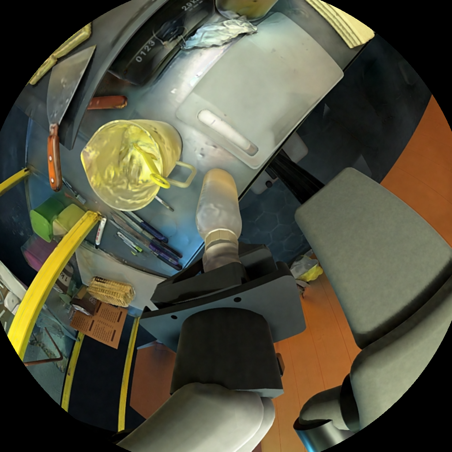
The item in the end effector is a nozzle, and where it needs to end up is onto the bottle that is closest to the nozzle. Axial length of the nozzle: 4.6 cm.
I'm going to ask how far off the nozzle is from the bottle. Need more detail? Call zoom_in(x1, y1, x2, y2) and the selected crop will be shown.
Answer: zoom_in(170, 200, 270, 300)
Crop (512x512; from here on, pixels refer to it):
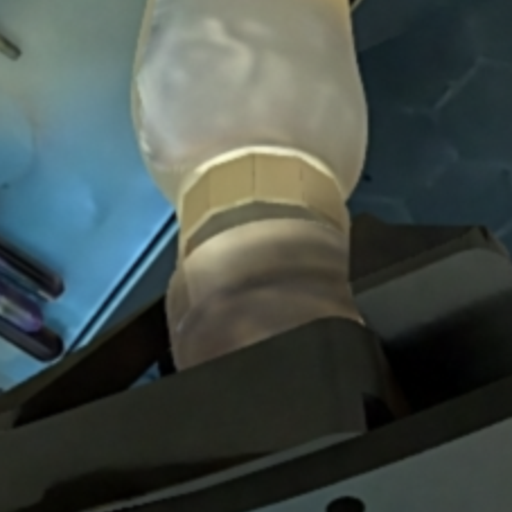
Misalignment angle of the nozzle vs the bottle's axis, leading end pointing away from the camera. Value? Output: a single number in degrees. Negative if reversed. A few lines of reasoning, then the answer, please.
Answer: Leading end at [267, 290]
10 mm back along its center line: [273, 326]
If it were straight, that would be at [269, 326]
The difference has a component of 0.7 px further from the camera
At about 3.2 px/mm, that's 0.7 / 3.2 = 0.2 mm
Its back end leans asin(0.2 / 10) = 1° that way, so its leading end points nearer to the camera
Final answer: -1
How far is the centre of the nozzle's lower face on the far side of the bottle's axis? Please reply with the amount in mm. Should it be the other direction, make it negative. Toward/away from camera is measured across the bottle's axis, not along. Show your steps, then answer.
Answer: Leading end at [267, 290], bottle at [265, 263]
Gap along the axis ≈ 8.0 mm
Pushed straight on, it lands at [266, 264]
Its miss has a component of 0.2 px further from the camera
Scale that way ≈ 3.24 px/mm
Offset = 0.2 / 3.24 = 0.1 mm
Final answer: 0.1
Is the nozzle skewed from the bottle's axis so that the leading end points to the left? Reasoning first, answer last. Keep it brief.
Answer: Leading end at [267, 290]
10 mm back along its center line: [273, 326]
If it were straight, that would be at [269, 326]
The difference has a component of 4.5 px to the right
At about 4.92 px/mm, that's 4.5 / 4.92 = 0.9 mm
Its back end leans asin(0.9 / 10) = 5° that way, so its leading end points to the left
Final answer: yes
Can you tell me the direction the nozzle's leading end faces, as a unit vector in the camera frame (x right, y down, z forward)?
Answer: [-0.13, -0.60, 0.79]
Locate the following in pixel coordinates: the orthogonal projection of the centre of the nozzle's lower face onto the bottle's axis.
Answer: [266, 290]
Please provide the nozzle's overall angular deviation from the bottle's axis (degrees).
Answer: 5°
